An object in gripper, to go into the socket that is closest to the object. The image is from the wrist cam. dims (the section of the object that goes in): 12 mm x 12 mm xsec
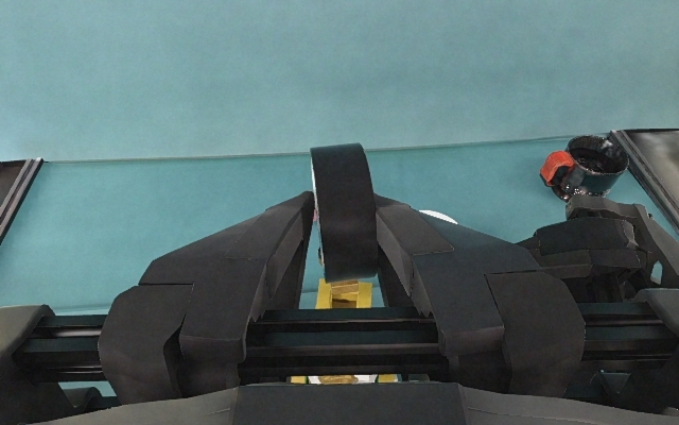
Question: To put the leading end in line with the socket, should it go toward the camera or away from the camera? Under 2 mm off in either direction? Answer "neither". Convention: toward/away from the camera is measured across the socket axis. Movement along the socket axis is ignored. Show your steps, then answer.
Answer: Leading end at (343, 284), socket at (343, 303)
Gap along the axis ≈ 11.9 mm
Pushed straight in, it lands at (343, 296)
Its miss has a component of 7.5 px away from the camera
Scale that way ≈ 1.88 px/mm
Offset = 7.5 / 1.88 = 4.0 mm
Final answer: Toward

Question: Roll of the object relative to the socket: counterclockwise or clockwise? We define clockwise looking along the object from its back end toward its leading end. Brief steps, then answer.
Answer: Across its leading end, its midline runs from (331, 285) to (355, 282)
Matched to the socket, that would run from (331, 283) to (355, 284)
So it's rolled about 13° counterclockwise
Final answer: Counterclockwise

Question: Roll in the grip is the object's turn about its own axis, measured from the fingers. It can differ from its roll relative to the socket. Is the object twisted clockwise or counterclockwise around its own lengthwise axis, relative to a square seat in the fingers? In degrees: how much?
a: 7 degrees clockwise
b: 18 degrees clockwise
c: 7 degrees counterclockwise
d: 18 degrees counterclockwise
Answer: c

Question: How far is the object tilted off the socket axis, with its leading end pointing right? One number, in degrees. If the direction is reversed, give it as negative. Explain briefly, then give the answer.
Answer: Leading end at (343, 284)
50 mm back along its center line: (341, 213)
If it were straight, that would be at (344, 215)
The difference has a component of 3.3 px left
At about 2.69 px/mm, that's 3.3 / 2.69 = 1.2 mm
Its back end leans asin(1.2 / 50) = 1° that way, so its leading end points right
Final answer: 1

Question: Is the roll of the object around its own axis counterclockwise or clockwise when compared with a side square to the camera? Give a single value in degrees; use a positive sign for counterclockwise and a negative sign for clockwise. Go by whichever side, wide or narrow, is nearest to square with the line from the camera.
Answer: 7

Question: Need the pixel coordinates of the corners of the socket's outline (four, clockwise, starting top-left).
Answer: (331, 290), (358, 293), (356, 317), (328, 315)

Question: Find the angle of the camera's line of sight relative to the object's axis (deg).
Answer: 31 degrees

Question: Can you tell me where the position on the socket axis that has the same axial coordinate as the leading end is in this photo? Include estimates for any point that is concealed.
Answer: (343, 291)
